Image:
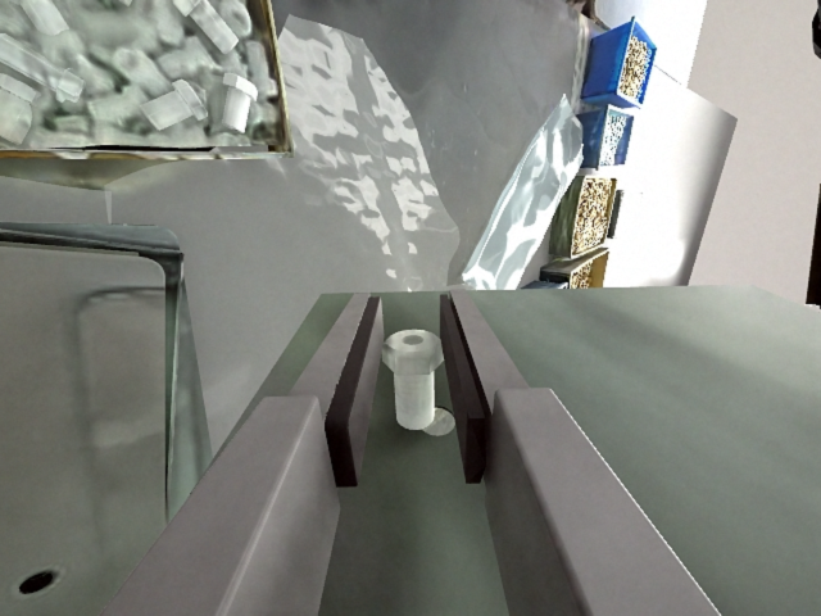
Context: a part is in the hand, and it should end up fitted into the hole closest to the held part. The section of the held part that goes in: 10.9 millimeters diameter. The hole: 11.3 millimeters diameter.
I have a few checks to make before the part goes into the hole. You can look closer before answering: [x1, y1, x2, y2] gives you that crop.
[330, 310, 500, 480]
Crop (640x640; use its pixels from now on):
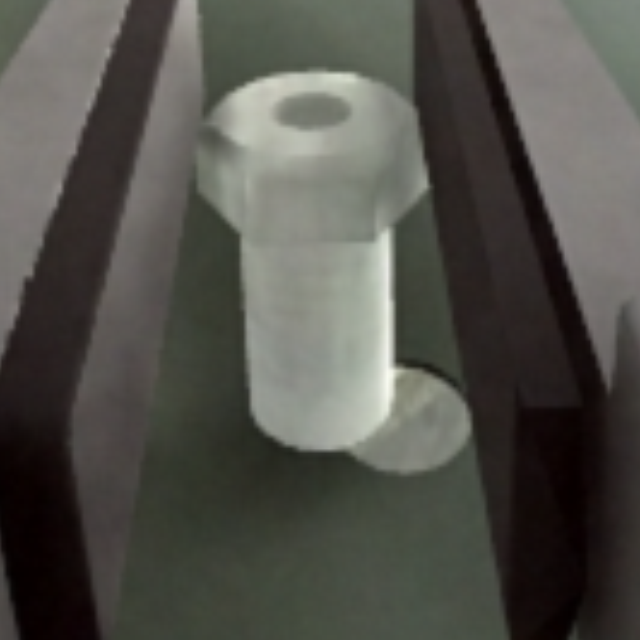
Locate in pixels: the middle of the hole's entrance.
(401, 413)
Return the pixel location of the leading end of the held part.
(321, 405)
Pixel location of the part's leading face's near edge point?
(319, 457)
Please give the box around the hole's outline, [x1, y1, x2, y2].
[331, 359, 472, 473]
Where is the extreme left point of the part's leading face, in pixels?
(250, 405)
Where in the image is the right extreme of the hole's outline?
(472, 414)
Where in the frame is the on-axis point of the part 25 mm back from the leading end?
(311, 110)
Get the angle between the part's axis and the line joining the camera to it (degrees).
50 degrees
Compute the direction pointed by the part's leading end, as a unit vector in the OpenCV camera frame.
[0.03, 0.94, 0.33]
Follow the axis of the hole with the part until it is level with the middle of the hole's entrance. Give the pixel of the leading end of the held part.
(322, 439)
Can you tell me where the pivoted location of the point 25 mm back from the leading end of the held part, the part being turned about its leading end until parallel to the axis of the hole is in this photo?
(312, 139)
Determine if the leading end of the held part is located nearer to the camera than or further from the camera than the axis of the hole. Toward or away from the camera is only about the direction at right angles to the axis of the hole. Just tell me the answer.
Nearer
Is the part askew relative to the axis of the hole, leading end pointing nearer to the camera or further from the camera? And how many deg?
Nearer, 9 degrees
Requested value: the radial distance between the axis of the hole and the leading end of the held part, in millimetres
7 mm
